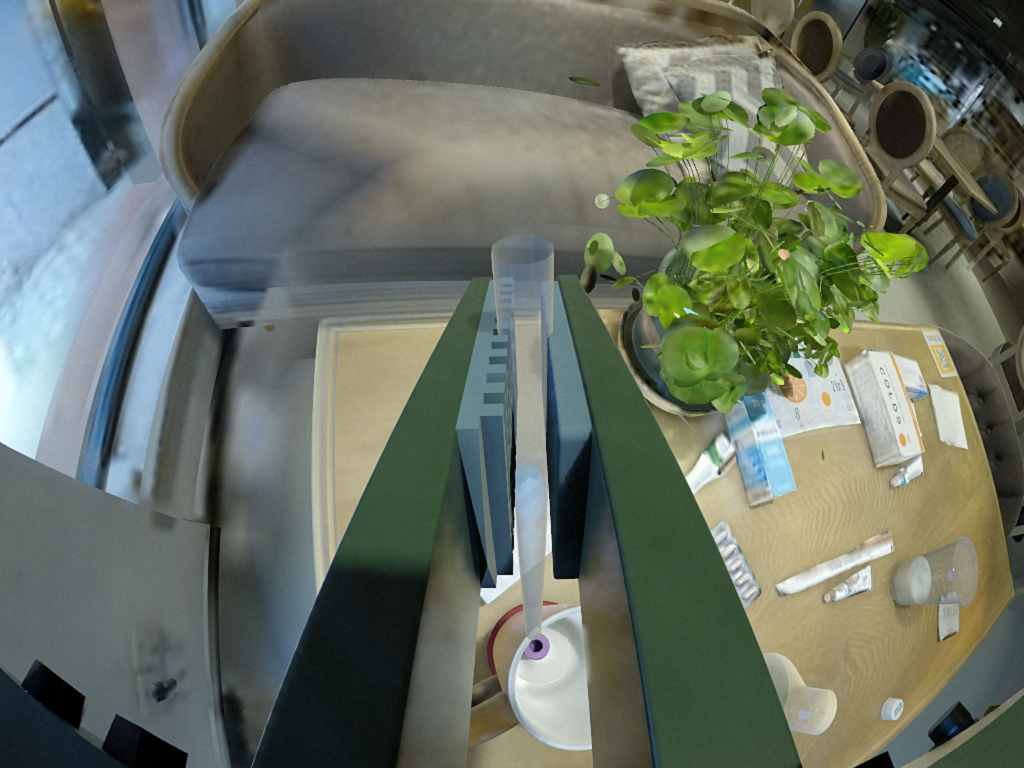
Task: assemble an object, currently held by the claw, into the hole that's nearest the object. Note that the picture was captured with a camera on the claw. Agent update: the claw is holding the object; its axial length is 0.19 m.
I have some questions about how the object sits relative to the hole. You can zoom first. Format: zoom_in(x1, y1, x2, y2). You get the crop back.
zoom_in(500, 580, 600, 680)
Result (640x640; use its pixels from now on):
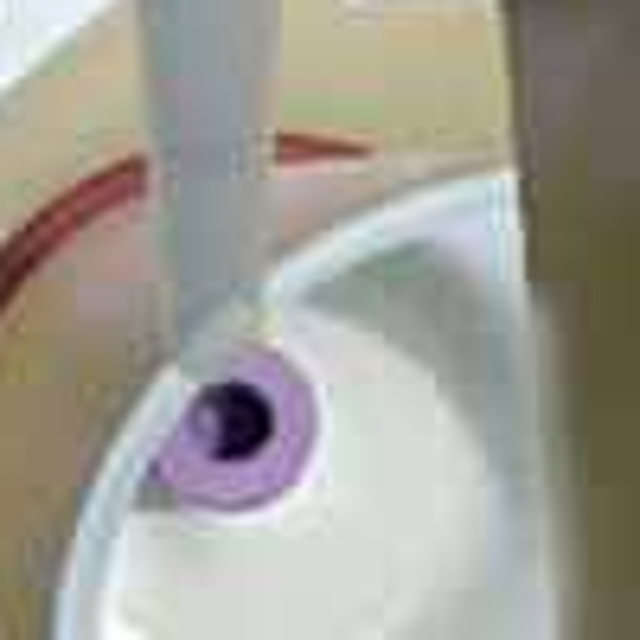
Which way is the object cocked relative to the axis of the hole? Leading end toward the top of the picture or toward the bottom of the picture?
down
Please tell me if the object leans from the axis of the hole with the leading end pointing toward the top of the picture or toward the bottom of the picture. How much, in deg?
7° down
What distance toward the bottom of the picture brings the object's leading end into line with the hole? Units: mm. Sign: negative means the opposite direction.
0
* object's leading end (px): (214, 339)
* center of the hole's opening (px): (229, 420)
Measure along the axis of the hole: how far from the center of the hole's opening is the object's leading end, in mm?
Unclear when looking along the axis: about 88 to 122 mm. A look from the side would settle it.
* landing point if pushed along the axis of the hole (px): (230, 419)
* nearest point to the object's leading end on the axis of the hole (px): (212, 341)
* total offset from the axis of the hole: 0 mm
